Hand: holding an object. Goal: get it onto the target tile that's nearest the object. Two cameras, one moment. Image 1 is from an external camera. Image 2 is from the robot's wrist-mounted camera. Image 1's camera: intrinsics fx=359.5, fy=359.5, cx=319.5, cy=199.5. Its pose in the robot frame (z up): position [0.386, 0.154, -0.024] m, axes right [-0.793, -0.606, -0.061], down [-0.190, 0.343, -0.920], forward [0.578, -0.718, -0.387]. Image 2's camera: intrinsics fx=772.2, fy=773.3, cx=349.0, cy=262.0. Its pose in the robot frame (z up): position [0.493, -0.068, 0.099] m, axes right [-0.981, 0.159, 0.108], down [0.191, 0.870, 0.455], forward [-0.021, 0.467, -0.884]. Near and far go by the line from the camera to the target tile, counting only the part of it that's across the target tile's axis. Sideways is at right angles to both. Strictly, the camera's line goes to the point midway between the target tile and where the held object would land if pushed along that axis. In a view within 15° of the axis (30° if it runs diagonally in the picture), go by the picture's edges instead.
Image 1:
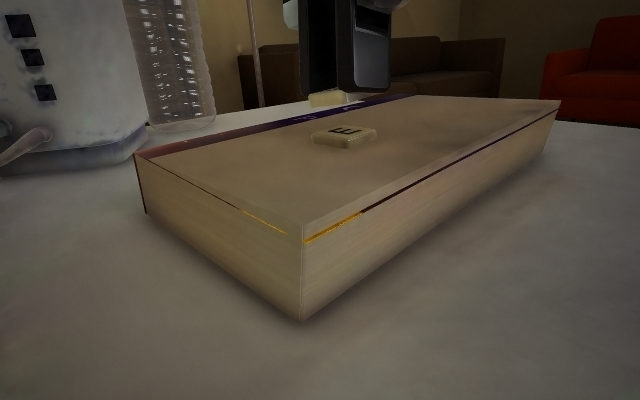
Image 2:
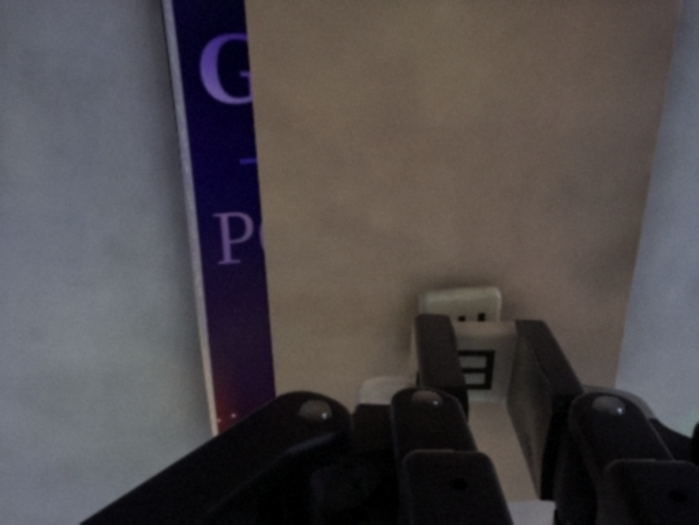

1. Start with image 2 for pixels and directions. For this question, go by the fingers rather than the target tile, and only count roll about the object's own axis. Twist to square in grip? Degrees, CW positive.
+3°
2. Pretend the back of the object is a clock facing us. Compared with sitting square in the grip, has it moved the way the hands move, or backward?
It has moved backward, 3°.
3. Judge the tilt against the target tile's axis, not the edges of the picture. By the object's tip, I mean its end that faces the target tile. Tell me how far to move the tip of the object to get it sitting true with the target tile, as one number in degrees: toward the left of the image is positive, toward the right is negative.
9°
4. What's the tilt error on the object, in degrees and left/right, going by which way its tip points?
9° right
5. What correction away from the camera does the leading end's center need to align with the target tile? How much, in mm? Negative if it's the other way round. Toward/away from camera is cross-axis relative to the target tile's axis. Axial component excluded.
0.4
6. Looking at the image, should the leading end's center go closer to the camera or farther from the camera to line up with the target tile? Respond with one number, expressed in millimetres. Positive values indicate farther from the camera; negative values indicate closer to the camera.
0.4
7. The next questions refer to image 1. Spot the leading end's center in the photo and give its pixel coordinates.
(343, 101)
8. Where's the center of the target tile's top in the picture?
(343, 131)
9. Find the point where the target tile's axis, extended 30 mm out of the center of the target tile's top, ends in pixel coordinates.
(340, 48)
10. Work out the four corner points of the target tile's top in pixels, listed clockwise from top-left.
(309, 133), (341, 124), (378, 128), (345, 139)
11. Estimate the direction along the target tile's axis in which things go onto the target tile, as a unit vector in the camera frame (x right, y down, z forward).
[0.06, 0.92, 0.39]
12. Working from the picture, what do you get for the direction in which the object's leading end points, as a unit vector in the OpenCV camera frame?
[0.20, 0.92, 0.33]
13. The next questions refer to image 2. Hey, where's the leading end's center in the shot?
(472, 355)
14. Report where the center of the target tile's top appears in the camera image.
(461, 330)
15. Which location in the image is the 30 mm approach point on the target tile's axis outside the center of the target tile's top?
(495, 408)
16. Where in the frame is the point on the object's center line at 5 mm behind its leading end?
(475, 369)
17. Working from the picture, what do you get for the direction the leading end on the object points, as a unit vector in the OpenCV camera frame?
[0.02, -0.52, 0.86]
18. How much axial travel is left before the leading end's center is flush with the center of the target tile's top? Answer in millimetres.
11.4 mm
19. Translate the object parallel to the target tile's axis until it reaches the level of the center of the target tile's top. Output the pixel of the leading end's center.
(460, 328)
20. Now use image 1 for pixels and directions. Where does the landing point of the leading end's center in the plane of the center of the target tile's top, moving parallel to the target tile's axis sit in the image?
(344, 130)
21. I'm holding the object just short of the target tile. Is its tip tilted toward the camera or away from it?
Toward the camera.
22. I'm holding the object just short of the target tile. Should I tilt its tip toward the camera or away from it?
Away from the camera.
